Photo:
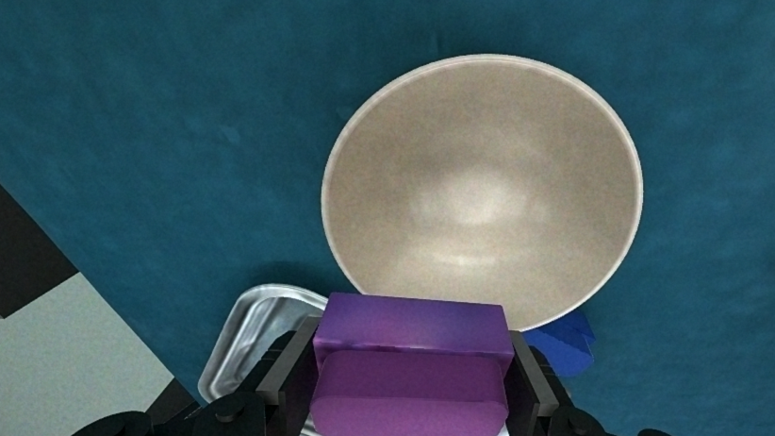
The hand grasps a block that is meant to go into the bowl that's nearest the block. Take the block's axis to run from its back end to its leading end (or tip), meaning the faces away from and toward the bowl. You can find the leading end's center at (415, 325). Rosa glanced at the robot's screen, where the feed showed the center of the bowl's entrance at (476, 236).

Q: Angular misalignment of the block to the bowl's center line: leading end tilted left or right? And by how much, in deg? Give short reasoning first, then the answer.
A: Leading end at (415, 325)
30 mm back along its center line: (409, 402)
If it were straight, that would be at (403, 401)
The difference has a component of 6.0 px right
At about 3.26 px/mm, that's 6.0 / 3.26 = 1.8 mm
Its back end leans asin(1.8 / 30) = 3° that way, so its leading end points left
Answer: 3° left
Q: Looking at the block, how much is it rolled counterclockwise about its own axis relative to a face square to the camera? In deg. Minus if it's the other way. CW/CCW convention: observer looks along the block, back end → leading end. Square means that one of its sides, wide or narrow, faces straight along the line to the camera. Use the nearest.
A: -1
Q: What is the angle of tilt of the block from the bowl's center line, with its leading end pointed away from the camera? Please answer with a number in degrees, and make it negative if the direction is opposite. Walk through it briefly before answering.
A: If it were straight, the block would be seen about 49° from end-on
It's seen about 50° from end-on
Its back end leans 50 - 49 = 1° farther from the camera, so its leading end points closer to the camera
Answer: -1
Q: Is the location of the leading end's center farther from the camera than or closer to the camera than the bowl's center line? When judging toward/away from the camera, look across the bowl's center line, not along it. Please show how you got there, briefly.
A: Leading end at (415, 325), bowl at (476, 236)
Gap along the axis ≈ 20.8 mm
Pushed straight in, it lands at (421, 288)
Its miss has a component of 55.1 px farther from the camera
Scale that way ≈ 1.91 px/mm
Offset = 55.1 / 1.91 = 28.8 mm
Answer: farther
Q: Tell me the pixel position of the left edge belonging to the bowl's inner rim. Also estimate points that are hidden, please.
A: (328, 227)
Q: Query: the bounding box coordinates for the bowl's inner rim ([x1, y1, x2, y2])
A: [326, 63, 636, 334]
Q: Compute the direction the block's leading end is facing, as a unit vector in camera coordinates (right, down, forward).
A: [-0.02, -0.59, 0.81]
